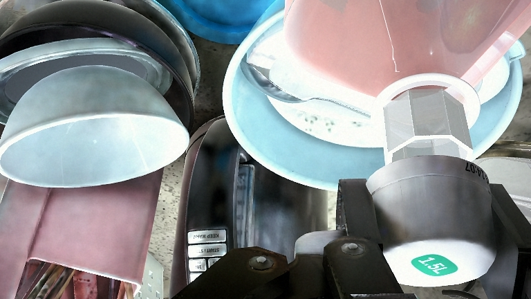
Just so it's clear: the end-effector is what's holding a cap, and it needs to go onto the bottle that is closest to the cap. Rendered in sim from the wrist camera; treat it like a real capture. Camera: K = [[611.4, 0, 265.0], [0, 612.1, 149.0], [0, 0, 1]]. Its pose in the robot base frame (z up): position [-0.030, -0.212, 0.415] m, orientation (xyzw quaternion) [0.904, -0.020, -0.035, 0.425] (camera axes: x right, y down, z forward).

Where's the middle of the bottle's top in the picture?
(428, 162)
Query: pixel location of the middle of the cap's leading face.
(425, 186)
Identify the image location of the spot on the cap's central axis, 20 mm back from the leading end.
(433, 257)
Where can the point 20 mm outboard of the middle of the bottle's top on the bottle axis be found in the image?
(437, 220)
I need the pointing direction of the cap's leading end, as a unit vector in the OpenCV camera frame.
[0.05, -0.83, 0.55]
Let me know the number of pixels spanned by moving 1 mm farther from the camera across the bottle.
2.1
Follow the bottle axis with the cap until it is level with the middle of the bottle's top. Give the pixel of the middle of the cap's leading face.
(418, 138)
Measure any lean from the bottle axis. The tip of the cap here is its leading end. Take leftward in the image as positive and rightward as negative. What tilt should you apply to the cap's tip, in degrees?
2°
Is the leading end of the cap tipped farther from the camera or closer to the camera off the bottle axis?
Closer
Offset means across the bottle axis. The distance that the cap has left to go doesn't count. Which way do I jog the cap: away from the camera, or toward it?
away
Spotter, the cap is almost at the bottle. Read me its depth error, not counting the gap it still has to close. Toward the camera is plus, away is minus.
+11 mm
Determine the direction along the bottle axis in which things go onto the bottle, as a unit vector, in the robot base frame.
[0.00, 0.00, -1.00]
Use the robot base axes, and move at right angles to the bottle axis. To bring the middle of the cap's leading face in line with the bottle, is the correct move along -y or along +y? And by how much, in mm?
-y, 11 mm
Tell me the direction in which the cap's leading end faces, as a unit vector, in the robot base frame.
[0.01, 0.10, -0.99]
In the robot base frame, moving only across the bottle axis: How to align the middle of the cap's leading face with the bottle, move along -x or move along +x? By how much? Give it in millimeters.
+x, 4 mm
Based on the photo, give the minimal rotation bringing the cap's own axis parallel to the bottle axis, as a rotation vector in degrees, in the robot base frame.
[-6, 0, 0]
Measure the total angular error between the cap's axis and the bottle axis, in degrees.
6°
